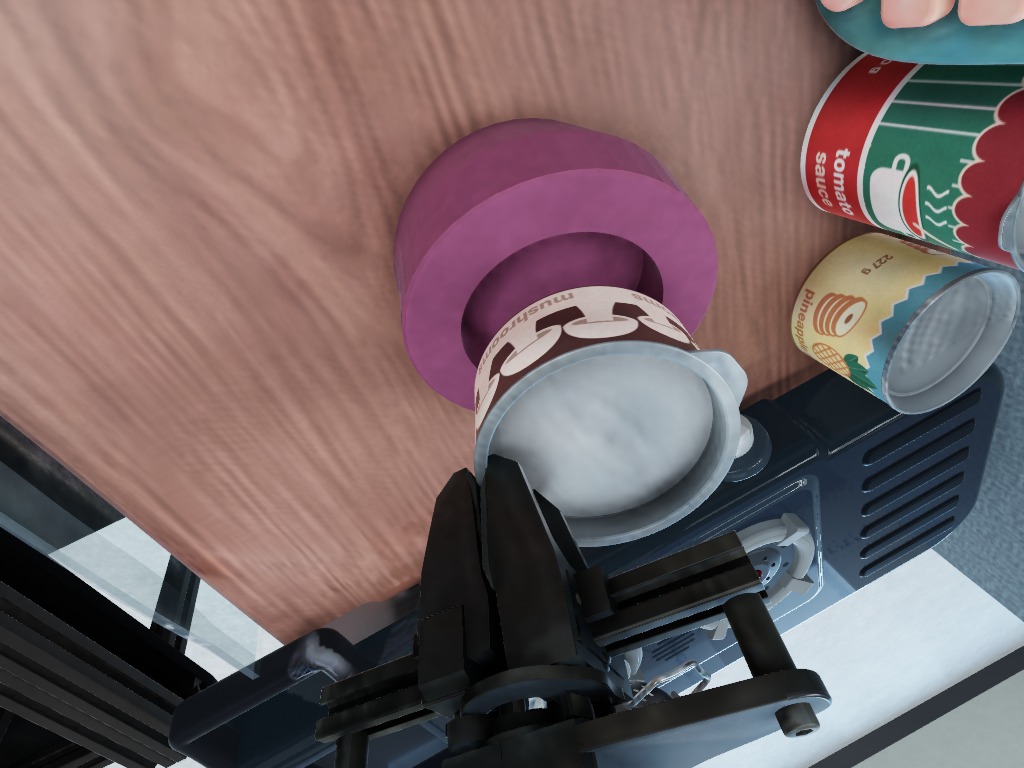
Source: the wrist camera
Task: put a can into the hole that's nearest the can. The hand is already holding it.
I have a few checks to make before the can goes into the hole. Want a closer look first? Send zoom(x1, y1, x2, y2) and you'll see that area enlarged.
zoom(420, 150, 840, 570)
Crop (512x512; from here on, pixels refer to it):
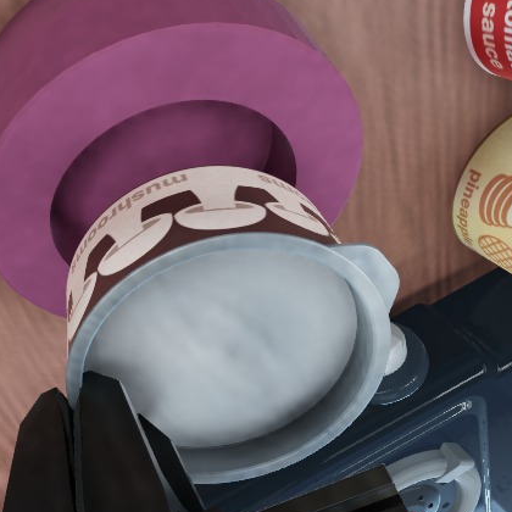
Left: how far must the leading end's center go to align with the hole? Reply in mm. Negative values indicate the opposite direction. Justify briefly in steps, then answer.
Leading end at (200, 288), hole at (174, 209)
Gap along the axis ≈ 27.0 mm
Pushed straight in, it lands at (173, 214)
Its miss has a component of 3.0 px left
Scale that way ≈ 3.72 px/mm
Offset = 3.0 / 3.72 = 0.8 mm
Answer: -0.8
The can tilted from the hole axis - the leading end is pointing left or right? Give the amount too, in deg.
1° right
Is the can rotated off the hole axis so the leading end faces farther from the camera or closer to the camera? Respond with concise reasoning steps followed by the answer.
If it were straight, the can would be seen about 53° from end-on
It's seen about 36° from end-on
Its tail end leans 53 - 36 = 17° closer to the camera, so its leading end points farther from the camera
Answer: farther
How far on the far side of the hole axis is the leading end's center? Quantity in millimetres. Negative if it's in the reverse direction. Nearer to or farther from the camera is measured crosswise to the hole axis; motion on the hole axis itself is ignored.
+1.4
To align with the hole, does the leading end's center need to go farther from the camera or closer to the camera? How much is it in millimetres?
1.4 mm closer
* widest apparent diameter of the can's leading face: 272 px
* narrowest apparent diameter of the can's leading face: 217 px
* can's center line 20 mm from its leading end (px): (218, 339)
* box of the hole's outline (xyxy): [50, 99, 296, 291]
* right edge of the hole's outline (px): (296, 163)
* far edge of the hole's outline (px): (201, 281)
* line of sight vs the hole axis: 46°
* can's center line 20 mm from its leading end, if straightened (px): (224, 355)
